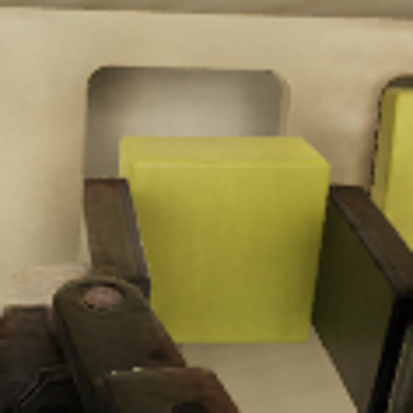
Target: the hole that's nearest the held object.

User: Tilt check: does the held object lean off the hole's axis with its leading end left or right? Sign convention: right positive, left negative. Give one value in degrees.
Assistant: -7
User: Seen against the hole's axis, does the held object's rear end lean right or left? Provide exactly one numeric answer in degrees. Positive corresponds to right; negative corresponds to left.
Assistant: 7
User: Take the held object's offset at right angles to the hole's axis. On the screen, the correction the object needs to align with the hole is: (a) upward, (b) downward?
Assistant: (a) upward
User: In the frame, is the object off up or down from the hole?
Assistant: down
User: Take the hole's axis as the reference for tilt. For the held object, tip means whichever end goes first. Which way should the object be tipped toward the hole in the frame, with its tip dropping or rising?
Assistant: dropping
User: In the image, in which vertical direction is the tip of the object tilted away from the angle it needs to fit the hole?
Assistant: Up
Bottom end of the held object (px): (204, 222)
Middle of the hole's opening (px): (182, 171)
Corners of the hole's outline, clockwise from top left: (86, 63), (292, 71), (274, 274), (78, 264)
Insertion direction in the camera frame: [0.07, -0.26, 0.96]
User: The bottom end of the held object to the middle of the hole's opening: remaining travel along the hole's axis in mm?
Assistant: Unclear when looking along the axis: probably 0 to 14 mm. A side view would settle it.
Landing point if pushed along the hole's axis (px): (201, 212)
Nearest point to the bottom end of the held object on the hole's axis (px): (184, 178)
